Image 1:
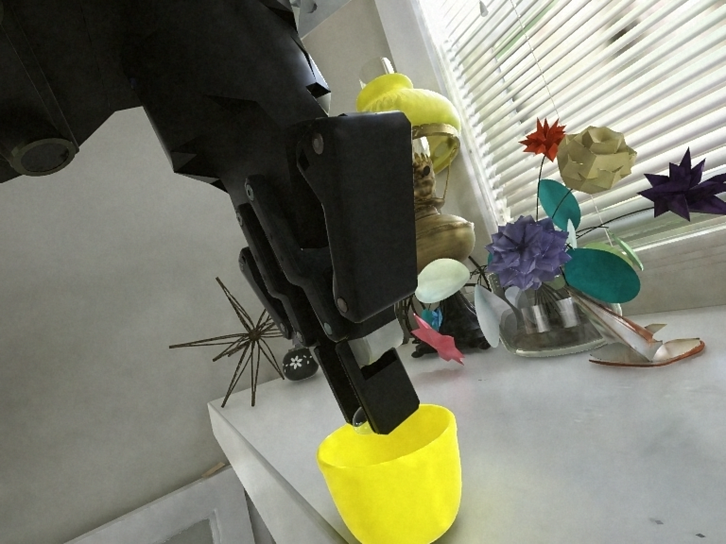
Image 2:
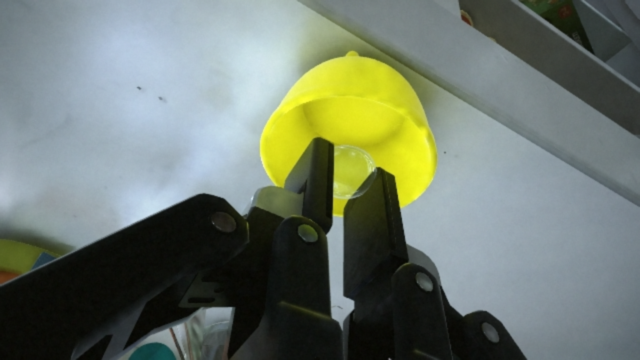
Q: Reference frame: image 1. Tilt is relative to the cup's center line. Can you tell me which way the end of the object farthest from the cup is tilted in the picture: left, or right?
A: Left
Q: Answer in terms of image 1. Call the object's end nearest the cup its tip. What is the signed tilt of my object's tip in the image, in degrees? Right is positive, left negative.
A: 10.1°
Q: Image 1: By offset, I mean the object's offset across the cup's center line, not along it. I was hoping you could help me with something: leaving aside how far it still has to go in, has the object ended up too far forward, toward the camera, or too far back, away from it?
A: forward
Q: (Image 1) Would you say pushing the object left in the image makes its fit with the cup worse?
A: Yes
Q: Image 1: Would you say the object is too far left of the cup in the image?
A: Yes
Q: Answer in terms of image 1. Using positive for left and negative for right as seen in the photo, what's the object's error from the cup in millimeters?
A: +2.0 mm
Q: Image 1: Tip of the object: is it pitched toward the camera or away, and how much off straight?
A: Away, 5.0°
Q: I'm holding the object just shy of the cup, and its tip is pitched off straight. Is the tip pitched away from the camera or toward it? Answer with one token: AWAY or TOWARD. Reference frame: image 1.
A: AWAY
